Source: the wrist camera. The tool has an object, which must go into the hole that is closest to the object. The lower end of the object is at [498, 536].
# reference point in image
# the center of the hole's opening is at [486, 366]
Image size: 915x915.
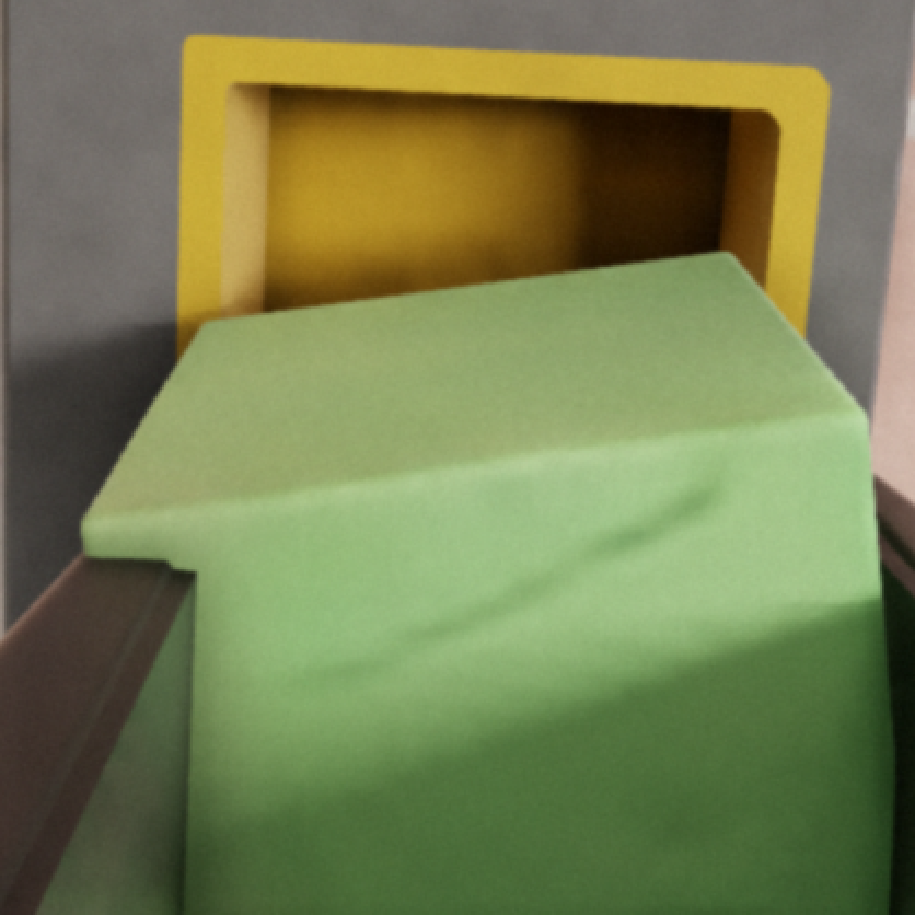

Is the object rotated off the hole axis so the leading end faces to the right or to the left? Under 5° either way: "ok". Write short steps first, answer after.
Leading end at [498, 536]
30 mm back along its center line: [534, 794]
If it were straight, that would be at [498, 793]
The difference has a component of 36.1 px to the right
At about 21.37 px/mm, that's 36.1 / 21.37 = 1.7 mm
Its tail end leans asin(1.7 / 30) = 3° that way, so its leading end points to the left
Answer: ok
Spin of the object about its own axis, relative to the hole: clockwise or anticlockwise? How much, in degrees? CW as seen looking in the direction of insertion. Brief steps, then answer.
Across its leading end, its midline runs from [241, 569] to [756, 502]
Matched to the hole, that would run from [238, 525] to [756, 547]
So it's rolled about 11° anticlockwise
Answer: 11° anticlockwise
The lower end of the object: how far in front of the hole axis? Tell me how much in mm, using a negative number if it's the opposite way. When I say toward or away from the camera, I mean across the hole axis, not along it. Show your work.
Leading end at [498, 536], hole at [486, 366]
Gap along the axis ≈ 2.3 mm
Pushed straight in, it lands at [498, 522]
Its miss has a component of 155.8 px away from the viewer
Scale that way ≈ 14.35 px/mm
Offset = 155.8 / 14.35 = 10.9 mm
Answer: -10.9
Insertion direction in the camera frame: [0.04, -0.20, 0.98]
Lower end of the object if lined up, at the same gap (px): [485, 377]
